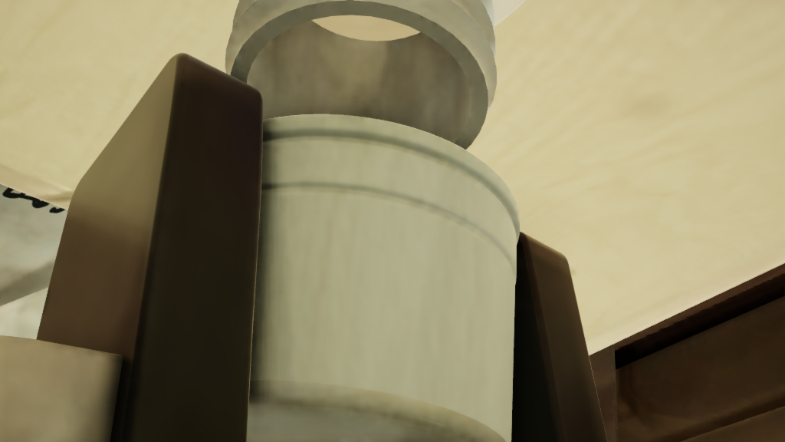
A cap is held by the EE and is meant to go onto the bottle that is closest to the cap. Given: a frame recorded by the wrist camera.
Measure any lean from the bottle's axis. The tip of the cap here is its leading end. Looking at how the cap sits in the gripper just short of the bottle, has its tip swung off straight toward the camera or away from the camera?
Its tip has swung 6.1° toward the camera.
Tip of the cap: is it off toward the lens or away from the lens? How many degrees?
Toward the lens, 6.1°
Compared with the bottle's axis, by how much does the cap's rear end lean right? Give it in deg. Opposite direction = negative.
-1.3
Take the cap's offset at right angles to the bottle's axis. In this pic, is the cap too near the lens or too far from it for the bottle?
Too far
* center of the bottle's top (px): (358, 103)
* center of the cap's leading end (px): (349, 215)
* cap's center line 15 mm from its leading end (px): (331, 364)
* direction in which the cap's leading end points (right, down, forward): [0.08, -0.86, 0.50]
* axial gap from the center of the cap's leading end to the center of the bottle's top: 9.4 mm
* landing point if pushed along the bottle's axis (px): (356, 141)
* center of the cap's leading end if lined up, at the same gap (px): (351, 179)
